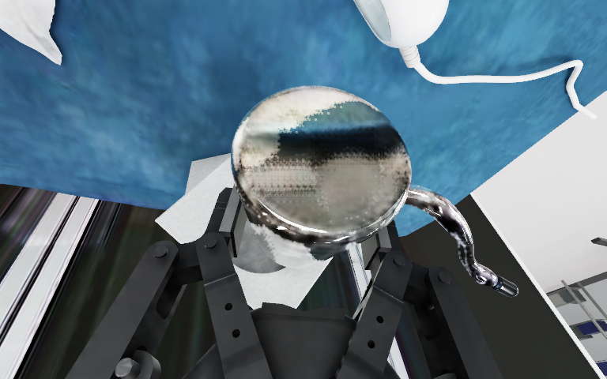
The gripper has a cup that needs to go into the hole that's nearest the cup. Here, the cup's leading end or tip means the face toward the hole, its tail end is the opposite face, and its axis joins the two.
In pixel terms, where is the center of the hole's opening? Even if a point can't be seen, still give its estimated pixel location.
(264, 225)

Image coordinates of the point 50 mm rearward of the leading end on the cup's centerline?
(309, 192)

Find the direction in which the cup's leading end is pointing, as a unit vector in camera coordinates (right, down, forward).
[-0.13, 0.44, 0.89]

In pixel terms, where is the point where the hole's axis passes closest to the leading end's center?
(264, 217)

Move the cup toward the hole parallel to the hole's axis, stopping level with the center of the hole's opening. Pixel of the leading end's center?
(295, 232)

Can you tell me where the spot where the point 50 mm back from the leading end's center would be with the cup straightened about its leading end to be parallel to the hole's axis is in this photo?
(309, 193)

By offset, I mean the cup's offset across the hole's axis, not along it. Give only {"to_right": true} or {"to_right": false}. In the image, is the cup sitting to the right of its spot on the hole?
{"to_right": true}

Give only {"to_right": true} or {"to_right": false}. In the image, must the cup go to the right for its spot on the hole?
{"to_right": false}

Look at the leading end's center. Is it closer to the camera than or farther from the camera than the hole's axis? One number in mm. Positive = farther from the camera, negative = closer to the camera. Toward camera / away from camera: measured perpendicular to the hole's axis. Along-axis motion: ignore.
-1.3

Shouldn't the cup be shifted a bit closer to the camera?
No
